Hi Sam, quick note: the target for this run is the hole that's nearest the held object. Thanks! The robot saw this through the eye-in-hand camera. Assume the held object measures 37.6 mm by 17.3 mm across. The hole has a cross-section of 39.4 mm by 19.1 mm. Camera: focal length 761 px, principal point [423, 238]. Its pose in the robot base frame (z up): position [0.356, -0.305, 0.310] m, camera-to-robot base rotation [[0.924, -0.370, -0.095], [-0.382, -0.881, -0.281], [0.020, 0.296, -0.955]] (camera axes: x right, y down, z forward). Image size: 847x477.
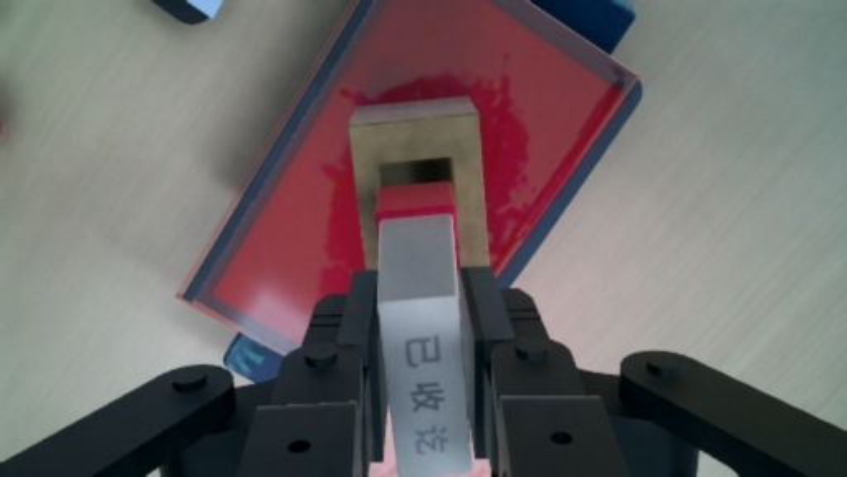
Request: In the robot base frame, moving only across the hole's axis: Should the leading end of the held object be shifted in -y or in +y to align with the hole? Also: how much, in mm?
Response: +y, 4 mm
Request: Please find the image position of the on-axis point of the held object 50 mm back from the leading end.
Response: [425, 351]
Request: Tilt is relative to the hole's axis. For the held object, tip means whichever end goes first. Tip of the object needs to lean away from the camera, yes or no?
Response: Yes
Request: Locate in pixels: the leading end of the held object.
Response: [421, 257]
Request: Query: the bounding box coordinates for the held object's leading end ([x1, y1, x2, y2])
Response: [378, 180, 462, 329]
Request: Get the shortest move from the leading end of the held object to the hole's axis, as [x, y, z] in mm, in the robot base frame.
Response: [1.4, 3.9, 0.0]
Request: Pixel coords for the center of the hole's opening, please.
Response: [420, 238]
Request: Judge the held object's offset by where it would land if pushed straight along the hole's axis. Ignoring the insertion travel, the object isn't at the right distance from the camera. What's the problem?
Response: It's too far from the camera.
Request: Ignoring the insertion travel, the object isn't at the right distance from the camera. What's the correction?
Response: Bring it closer to the camera.
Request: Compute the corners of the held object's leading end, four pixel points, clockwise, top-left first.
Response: [378, 186], [450, 180], [462, 323], [394, 329]
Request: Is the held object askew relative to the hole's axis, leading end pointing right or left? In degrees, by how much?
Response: 0 degrees
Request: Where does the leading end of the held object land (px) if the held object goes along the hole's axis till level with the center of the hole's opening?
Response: [421, 254]
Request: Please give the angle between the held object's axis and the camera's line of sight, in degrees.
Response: 20 degrees
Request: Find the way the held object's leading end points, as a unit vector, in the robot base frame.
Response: [0.02, 0.03, -1.00]
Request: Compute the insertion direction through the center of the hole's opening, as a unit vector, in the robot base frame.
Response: [0.00, 0.00, -1.00]
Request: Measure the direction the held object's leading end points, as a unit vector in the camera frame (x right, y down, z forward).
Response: [-0.02, -0.33, 0.95]
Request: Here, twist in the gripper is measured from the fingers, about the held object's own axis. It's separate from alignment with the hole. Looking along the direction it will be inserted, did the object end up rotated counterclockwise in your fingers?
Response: Yes
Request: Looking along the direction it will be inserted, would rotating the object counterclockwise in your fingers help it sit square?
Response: No
